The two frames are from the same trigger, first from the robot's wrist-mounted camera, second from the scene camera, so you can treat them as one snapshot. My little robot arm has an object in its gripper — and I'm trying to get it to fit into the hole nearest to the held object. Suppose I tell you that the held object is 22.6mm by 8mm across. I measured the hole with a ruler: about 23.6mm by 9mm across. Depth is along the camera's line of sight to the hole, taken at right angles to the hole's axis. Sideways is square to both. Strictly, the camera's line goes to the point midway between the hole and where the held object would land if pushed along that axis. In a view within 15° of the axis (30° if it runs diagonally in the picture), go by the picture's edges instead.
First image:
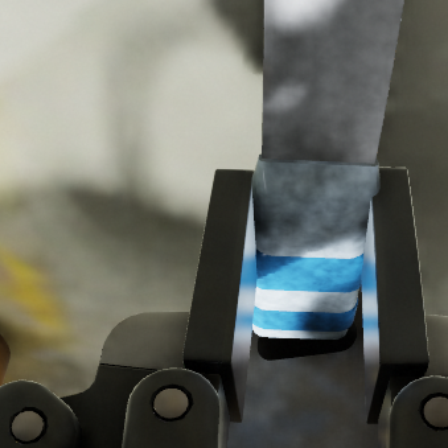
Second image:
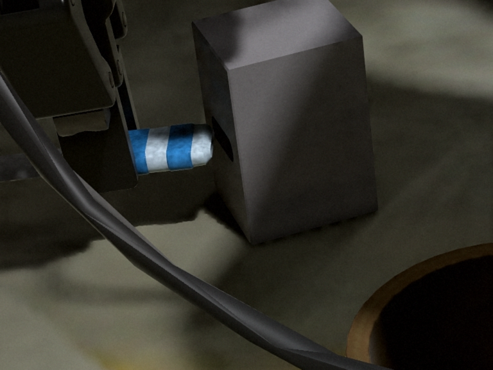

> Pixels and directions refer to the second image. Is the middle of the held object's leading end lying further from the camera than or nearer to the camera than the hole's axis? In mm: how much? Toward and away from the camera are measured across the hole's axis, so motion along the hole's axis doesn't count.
Nearer, 0.2 mm
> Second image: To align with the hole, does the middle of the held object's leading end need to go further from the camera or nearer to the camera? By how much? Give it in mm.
Further, 0.2 mm
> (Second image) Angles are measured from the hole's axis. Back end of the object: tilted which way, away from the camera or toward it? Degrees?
Away from the camera, 20°
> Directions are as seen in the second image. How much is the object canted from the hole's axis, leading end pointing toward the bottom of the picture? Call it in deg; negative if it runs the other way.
8
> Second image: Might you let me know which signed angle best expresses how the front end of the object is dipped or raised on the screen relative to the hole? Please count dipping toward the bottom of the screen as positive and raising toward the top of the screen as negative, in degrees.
+8°
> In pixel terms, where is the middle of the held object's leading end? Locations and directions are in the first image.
(299, 330)
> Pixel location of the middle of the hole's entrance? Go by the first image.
(305, 338)
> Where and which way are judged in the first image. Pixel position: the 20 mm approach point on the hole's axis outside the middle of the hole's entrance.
(276, 296)
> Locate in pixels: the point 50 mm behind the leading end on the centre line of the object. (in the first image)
(317, 173)
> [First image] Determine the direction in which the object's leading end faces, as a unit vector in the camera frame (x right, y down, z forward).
[-0.01, 0.71, 0.71]
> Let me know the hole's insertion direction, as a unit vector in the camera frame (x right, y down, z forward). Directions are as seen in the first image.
[0.35, 0.64, 0.69]
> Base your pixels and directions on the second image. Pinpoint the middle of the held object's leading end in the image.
(212, 142)
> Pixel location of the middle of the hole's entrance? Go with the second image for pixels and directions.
(222, 138)
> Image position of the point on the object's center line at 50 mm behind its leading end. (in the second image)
(68, 160)
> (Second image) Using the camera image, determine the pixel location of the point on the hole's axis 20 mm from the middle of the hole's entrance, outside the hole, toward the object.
(165, 153)
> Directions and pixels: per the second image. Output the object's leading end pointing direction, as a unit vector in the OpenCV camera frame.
[0.98, -0.12, -0.13]
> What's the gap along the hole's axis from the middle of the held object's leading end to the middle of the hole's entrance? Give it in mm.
3.7 mm
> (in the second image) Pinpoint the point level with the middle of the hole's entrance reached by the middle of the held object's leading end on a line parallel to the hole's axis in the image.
(222, 140)
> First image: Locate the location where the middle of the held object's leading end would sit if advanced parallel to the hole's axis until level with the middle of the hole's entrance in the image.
(304, 337)
